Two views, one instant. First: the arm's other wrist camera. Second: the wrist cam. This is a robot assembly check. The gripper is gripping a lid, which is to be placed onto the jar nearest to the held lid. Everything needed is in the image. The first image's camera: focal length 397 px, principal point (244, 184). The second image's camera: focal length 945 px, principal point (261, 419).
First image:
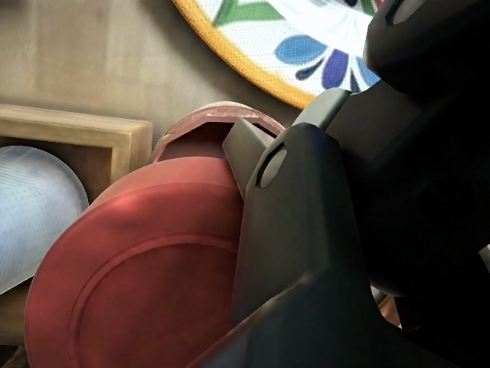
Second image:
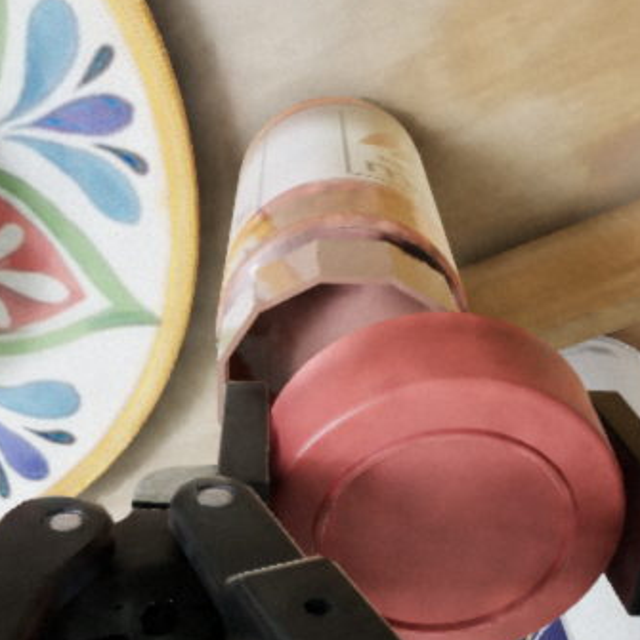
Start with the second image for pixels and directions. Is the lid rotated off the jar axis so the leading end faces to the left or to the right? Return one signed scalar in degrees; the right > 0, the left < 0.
-1
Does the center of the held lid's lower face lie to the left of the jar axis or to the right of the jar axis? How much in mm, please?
Right, 11.6 mm
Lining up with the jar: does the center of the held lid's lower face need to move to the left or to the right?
Left
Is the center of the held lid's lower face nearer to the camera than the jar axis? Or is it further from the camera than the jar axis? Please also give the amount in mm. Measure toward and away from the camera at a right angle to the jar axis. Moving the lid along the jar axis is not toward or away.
Further, 2.9 mm
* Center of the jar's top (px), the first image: (230, 213)
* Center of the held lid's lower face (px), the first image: (201, 287)
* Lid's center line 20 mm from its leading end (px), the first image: (193, 349)
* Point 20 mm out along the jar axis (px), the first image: (231, 242)
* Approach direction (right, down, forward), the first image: [-0.05, -0.24, 0.97]
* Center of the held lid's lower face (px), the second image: (425, 461)
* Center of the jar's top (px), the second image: (347, 396)
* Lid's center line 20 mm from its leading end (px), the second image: (445, 538)
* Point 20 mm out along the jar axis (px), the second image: (354, 457)
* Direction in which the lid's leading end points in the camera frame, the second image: [0.00, -0.55, 0.84]
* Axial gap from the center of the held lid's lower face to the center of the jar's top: 20.1 mm
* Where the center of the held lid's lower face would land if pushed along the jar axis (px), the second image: (411, 398)
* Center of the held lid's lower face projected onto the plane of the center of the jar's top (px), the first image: (205, 249)
